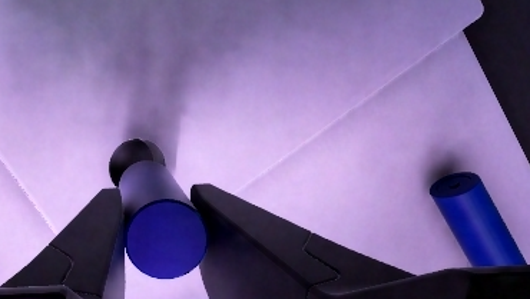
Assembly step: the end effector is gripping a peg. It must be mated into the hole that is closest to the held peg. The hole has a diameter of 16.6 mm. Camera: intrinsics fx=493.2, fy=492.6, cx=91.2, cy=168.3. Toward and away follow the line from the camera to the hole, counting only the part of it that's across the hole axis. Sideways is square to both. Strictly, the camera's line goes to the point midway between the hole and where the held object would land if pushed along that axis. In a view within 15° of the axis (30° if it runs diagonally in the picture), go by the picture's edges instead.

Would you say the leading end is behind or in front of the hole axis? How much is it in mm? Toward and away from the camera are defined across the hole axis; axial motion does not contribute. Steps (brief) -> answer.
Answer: Leading end at [146, 187], hole at [137, 167]
Gap along the axis ≈ 3.6 mm
Pushed straight in, it lands at [143, 185]
Its miss has a component of 14.2 px away from the viewer
Scale that way ≈ 3.29 px/mm
Offset = 14.2 / 3.29 = 4.3 mm
Final answer: behind, 4.3 mm
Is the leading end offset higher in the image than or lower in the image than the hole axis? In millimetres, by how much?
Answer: lower, 3.8 mm
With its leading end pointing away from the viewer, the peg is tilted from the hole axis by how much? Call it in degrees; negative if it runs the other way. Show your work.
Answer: Leading end at [146, 187]
30 mm back along its center line: [156, 213]
If it were straight, that would be at [179, 207]
The difference has a component of 15.5 px toward the viewer
At about 4.18 px/mm, that's 15.5 / 4.18 = 3.7 mm
Its tail end leans asin(3.7 / 30) = 7° that way, so its leading end points away from the viewer
Final answer: 7
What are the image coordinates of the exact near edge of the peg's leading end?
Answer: [122, 173]
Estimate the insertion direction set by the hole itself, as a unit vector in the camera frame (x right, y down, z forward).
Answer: [-0.14, -0.12, 0.98]
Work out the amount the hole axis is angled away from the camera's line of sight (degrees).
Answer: 15 degrees
